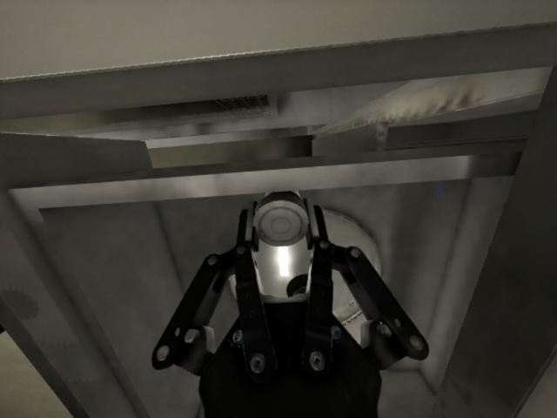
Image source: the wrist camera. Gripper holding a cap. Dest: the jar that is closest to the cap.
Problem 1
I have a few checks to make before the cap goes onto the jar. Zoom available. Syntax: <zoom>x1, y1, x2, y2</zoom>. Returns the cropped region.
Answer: <zoom>230, 140, 350, 260</zoom>
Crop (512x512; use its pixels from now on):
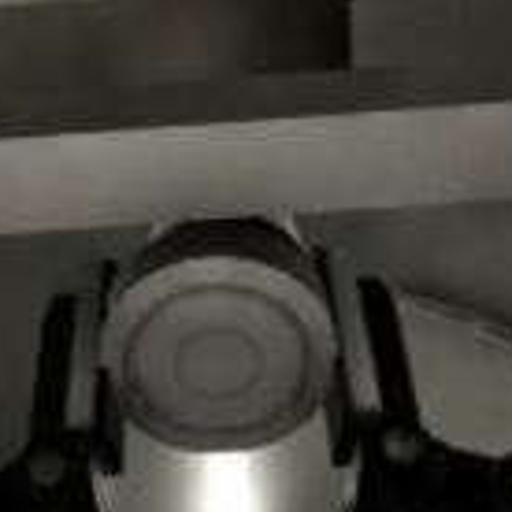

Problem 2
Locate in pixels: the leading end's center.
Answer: (217, 323)

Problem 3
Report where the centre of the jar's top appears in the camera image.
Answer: (226, 301)

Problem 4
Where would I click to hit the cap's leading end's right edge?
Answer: (328, 320)

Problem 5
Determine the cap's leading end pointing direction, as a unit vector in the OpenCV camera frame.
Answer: [0.00, -0.51, 0.86]

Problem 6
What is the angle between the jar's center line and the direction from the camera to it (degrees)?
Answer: 19

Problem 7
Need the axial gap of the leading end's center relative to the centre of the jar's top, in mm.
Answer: 27.8

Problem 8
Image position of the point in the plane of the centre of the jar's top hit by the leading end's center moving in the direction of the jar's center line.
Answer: (216, 277)

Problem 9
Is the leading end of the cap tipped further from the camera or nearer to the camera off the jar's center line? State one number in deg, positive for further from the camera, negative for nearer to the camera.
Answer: -12

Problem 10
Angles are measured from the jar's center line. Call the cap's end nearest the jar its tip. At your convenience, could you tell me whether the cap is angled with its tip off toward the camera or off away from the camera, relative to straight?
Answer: Toward

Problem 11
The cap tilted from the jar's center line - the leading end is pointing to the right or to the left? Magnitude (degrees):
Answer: 0°

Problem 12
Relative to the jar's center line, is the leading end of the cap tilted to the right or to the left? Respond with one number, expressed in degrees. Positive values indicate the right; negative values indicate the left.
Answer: 0

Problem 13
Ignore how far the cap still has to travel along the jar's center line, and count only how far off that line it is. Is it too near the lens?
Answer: Yes

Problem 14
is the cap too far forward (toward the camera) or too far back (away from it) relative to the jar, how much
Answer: too far forward, 5.7 mm
